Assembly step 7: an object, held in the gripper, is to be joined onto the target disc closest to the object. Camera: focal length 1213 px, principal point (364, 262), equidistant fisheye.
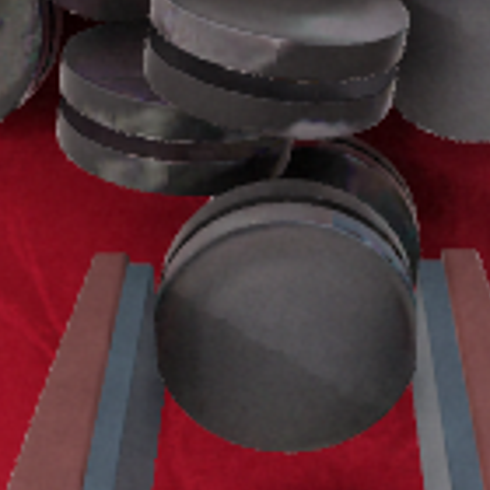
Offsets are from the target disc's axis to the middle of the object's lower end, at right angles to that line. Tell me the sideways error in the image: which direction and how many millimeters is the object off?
Left, 2.3 mm
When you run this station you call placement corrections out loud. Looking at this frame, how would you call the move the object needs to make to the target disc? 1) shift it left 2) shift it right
2
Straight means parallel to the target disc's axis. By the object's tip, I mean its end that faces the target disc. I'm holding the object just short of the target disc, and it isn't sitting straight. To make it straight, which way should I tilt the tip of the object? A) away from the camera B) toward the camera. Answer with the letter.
A
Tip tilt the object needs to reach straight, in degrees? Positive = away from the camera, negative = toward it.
+6°
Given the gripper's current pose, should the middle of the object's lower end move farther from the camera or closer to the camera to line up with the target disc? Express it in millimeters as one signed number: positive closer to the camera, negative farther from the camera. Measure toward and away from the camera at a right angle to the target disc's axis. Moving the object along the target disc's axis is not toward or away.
-1.3
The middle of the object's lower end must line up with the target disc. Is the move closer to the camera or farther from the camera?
Farther
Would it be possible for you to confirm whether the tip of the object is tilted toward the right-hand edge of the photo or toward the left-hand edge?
It is tilted toward the left-hand edge.
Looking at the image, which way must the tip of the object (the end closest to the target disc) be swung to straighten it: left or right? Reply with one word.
right
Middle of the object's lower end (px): (286, 294)
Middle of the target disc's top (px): (308, 256)
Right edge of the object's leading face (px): (410, 307)
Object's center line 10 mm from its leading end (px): (286, 331)
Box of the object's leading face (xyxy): [160, 177, 411, 400]
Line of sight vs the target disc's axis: 19°
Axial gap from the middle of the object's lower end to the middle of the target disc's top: 20.0 mm
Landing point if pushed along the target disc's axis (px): (294, 246)
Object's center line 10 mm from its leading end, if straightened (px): (281, 323)
